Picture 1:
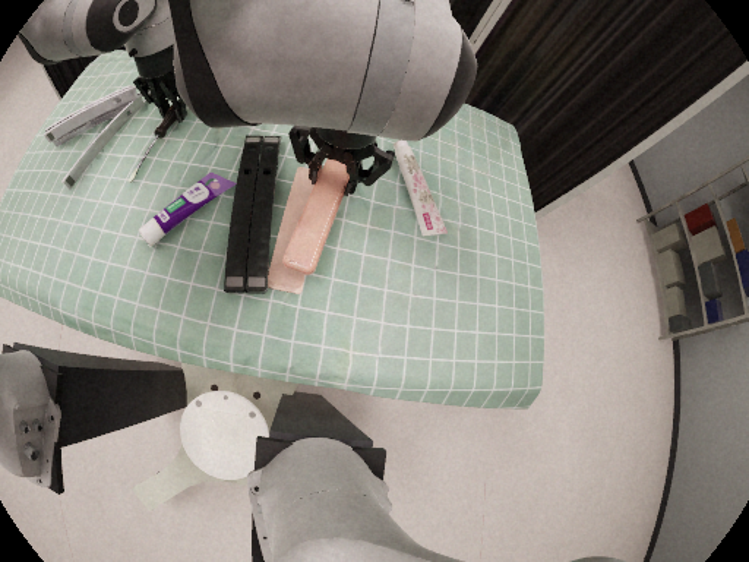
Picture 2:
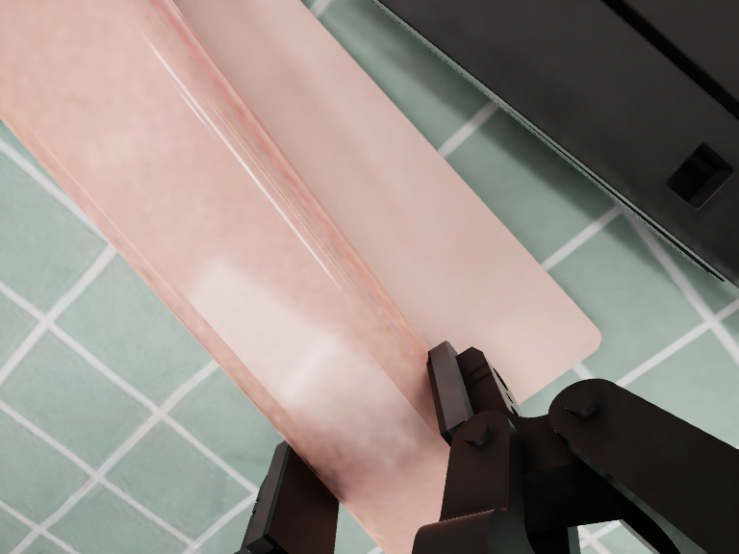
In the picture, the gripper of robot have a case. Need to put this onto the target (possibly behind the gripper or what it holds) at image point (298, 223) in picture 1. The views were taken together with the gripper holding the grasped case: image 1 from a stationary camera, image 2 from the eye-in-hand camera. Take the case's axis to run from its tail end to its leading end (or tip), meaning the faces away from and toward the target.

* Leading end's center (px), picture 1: (320, 211)
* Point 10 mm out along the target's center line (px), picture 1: (298, 220)
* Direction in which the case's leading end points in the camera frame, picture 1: [-0.24, 0.27, 0.93]
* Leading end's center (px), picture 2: (284, 288)
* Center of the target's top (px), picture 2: (316, 156)
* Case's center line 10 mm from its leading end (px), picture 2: (277, 301)
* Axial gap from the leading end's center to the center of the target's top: 17 mm
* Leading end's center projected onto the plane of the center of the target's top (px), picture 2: (296, 268)
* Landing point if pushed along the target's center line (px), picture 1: (319, 216)

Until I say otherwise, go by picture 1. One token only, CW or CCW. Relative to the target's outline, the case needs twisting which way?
CCW

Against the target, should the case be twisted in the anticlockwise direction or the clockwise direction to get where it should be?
anticlockwise

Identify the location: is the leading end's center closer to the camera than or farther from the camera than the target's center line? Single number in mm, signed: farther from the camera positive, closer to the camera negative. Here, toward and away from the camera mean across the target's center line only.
+17

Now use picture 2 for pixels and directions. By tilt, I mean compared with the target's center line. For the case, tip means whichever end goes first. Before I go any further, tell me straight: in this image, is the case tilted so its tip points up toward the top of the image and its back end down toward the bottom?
No

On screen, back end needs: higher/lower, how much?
Lower, 2°

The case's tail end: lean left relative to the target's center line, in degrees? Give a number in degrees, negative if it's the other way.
0
